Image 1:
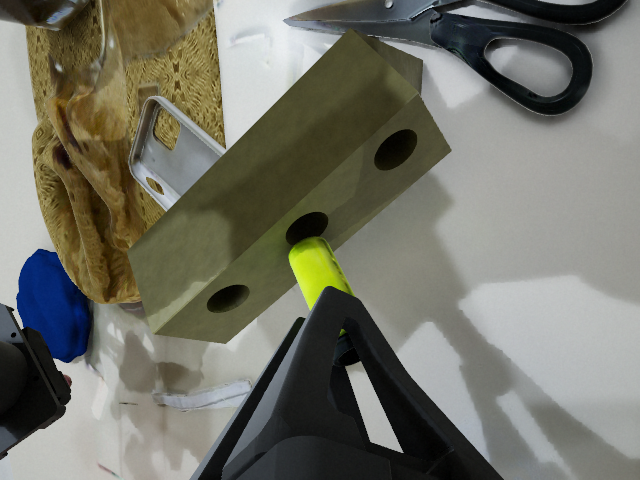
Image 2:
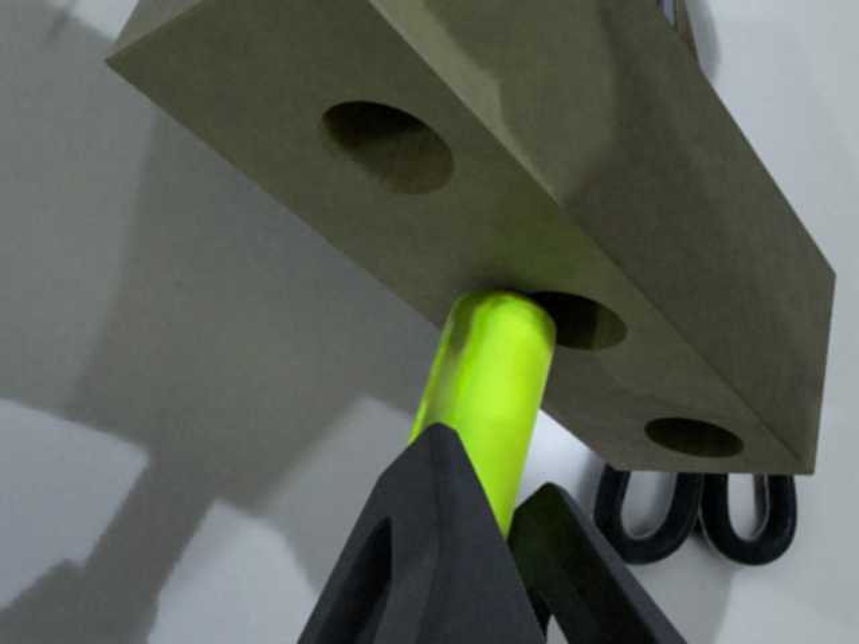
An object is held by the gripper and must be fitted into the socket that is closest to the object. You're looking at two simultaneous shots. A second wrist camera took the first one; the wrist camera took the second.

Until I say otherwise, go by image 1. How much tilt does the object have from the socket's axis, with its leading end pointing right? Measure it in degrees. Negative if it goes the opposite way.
5
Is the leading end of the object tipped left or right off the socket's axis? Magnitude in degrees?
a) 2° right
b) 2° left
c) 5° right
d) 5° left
c
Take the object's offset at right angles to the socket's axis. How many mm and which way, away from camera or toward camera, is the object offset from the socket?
9.0 mm away from the camera.
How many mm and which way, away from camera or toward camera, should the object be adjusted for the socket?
9.0 mm toward the camera.
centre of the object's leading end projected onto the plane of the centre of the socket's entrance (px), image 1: [304, 245]
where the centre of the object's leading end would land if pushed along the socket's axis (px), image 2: [508, 305]
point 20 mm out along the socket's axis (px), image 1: [331, 267]
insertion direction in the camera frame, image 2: [0.28, -0.86, 0.42]
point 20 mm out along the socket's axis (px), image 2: [539, 436]
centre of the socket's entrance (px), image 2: [568, 321]
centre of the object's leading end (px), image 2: [505, 317]
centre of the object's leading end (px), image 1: [307, 249]
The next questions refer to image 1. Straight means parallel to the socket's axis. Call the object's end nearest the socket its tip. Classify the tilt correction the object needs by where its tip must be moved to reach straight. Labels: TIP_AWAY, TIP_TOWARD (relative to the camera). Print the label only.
TIP_TOWARD
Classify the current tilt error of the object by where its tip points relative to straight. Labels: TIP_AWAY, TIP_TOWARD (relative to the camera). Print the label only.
TIP_AWAY
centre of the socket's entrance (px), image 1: [307, 229]
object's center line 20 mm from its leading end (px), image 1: [325, 288]
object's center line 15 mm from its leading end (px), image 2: [482, 397]
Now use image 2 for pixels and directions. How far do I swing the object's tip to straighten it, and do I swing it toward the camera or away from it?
6°, toward the camera
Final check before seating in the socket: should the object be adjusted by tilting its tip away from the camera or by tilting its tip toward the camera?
It should be adjusted by tilting its tip 6° toward the camera.
